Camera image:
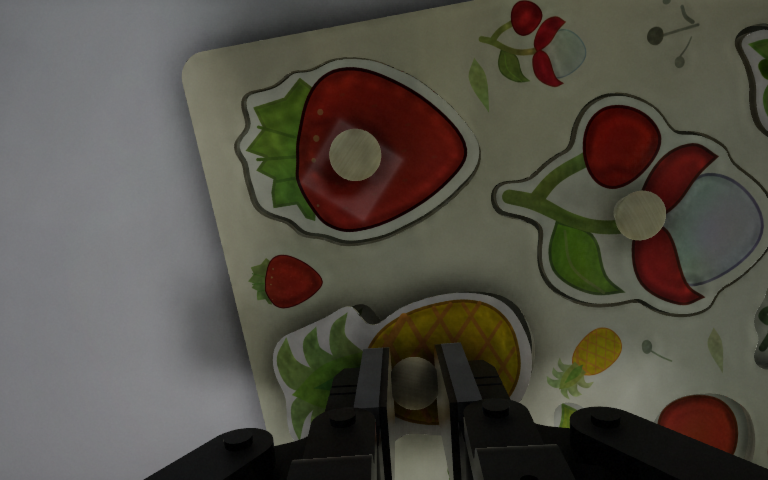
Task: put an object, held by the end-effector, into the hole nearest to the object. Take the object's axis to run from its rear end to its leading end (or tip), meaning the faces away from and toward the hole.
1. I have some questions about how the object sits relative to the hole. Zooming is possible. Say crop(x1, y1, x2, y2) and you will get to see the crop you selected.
crop(110, 20, 570, 480)
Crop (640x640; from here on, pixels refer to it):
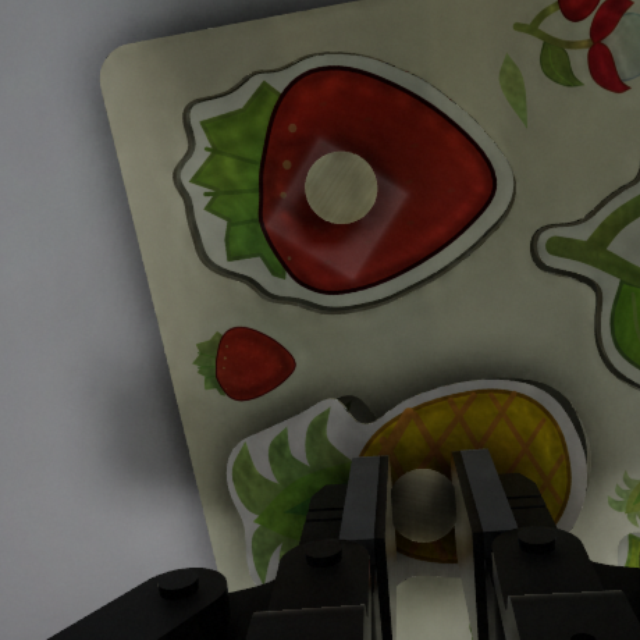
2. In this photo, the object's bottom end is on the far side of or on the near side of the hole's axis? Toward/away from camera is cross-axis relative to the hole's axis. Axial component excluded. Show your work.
Leading end at x=408, y=483, hole at x=422, y=481
Gap along the axis ≈ 8.7 mm
Pushed straight in, it lands at x=406, y=466
Its miss has a component of 17.3 px to the near side
Scale that way ≈ 4.62 px/mm
Offset = 17.3 / 4.62 = 3.7 mm
Answer: Near side
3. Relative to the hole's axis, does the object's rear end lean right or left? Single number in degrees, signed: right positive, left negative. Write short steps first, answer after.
Leading end at x=408, y=483
10 mm back along its center line: x=409, y=490
If it were straight, that would be at x=411, y=505
The difference has a component of 0.2 px left
At about 5.49 px/mm, that's 0.2 / 5.49 = 0.0 mm
Its rear end leans asin(0.0 / 10) = 0° that way
Answer: 0
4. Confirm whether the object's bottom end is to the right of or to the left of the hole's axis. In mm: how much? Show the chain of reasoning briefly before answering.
Leading end at x=408, y=483, hole at x=422, y=481
Gap along the axis ≈ 8.7 mm
Pushed straight in, it lands at x=406, y=466
Its miss has a component of 13.5 px left
Scale that way ≈ 4.89 px/mm
Offset = 13.5 / 4.89 = 2.8 mm
Answer: 2.8 mm left
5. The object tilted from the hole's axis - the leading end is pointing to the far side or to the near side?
Far side
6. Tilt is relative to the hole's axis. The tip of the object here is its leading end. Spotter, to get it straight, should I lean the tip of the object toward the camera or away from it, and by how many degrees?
Toward the camera, 16°
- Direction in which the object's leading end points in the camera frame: [0.03, 0.09, 1.00]
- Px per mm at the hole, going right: 4.9
